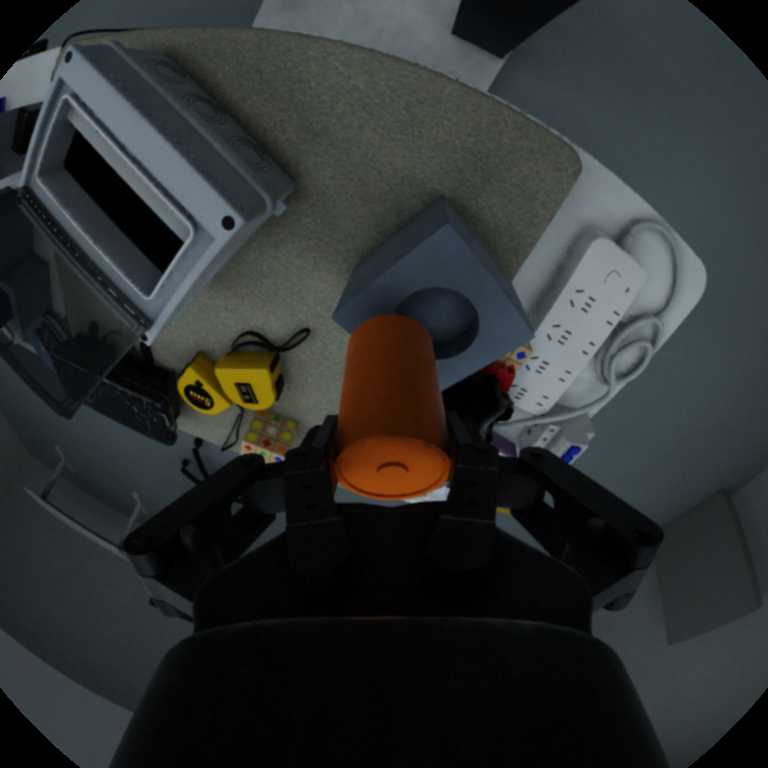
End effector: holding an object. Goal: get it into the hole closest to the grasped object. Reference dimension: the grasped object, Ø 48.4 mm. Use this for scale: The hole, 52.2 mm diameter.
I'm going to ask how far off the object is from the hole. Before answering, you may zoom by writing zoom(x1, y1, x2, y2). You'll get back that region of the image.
zoom(230, 180, 550, 500)
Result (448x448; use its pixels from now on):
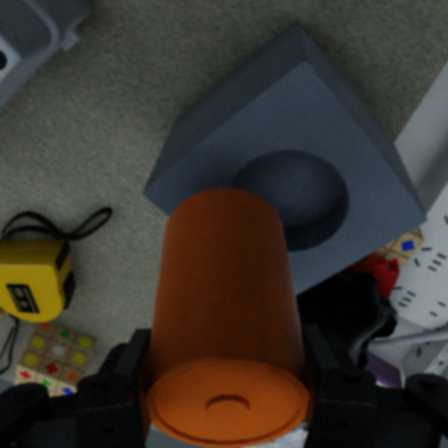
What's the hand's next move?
Swing the object's tail end 6° left, pivoting on its leading end. Shift the object 25.9 mm right and 5.1 mm toward the camera. Then push it straight in.
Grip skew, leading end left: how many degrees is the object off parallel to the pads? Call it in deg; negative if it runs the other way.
0
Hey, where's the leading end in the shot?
(224, 238)
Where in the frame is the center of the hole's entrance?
(288, 204)
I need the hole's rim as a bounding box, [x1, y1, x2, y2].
[228, 151, 348, 251]
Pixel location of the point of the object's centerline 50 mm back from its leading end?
(226, 330)
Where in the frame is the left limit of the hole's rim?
(227, 200)
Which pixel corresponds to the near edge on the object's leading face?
(224, 186)
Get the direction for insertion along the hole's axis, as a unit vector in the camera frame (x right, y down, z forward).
[0.11, -0.68, 0.73]
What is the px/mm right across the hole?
2.3
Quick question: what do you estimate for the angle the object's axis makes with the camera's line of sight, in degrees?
37°
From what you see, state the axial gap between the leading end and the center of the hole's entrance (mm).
20.4 mm
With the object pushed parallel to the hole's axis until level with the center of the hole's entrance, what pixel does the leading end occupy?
(228, 210)
